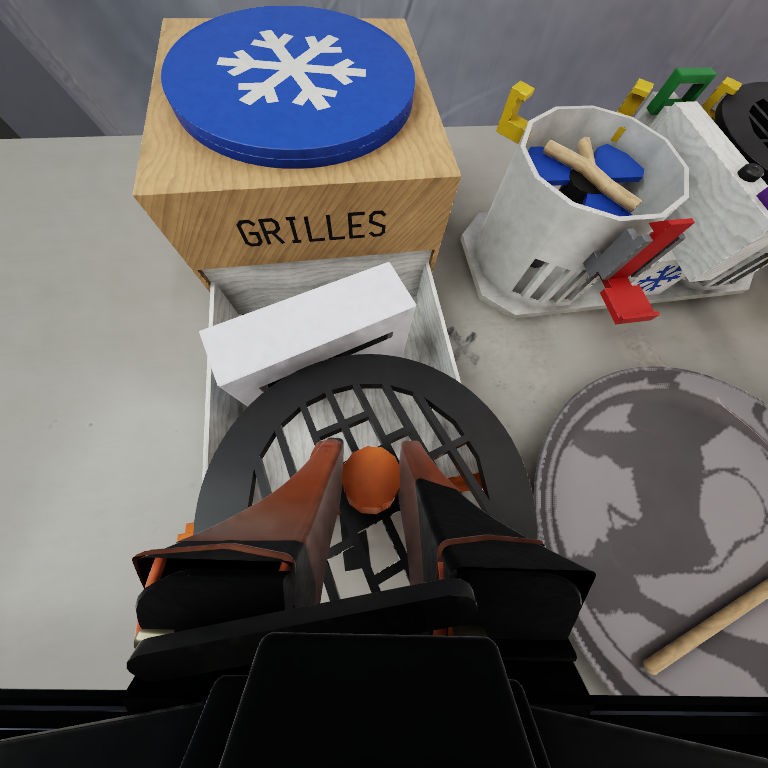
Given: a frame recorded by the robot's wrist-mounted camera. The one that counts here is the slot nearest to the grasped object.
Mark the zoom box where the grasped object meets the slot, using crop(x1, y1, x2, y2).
crop(150, 260, 540, 650)
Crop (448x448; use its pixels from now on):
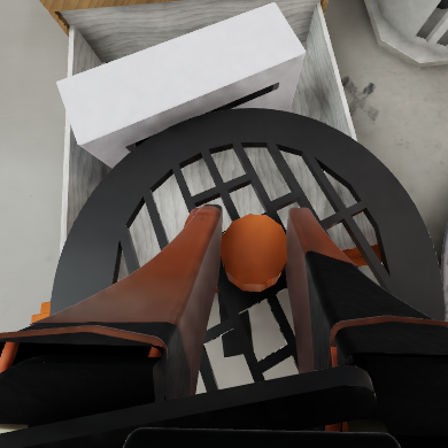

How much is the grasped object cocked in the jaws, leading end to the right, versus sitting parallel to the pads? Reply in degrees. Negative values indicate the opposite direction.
-28

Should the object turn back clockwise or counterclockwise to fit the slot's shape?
counterclockwise

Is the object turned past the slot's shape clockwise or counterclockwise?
clockwise

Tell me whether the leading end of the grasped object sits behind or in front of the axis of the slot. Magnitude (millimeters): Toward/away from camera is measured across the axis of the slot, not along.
in front, 9 mm

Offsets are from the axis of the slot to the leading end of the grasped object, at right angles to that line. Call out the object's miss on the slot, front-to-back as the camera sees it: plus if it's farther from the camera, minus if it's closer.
-9 mm

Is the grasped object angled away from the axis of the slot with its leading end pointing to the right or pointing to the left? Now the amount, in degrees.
0 deg

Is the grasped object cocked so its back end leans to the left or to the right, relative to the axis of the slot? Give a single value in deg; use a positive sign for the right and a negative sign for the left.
0

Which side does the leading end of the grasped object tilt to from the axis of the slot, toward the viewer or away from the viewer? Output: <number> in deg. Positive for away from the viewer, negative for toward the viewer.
10

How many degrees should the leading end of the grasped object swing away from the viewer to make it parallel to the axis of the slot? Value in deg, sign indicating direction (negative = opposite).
-10
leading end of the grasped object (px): (190, 120)
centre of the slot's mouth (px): (206, 115)
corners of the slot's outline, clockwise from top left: (132, 144), (273, 84), (272, 90), (136, 148)
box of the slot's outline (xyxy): [132, 84, 273, 148]
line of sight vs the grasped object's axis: 54 deg
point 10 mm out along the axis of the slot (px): (214, 131)
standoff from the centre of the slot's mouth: 3 mm
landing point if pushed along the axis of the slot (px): (188, 115)
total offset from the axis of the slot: 12 mm
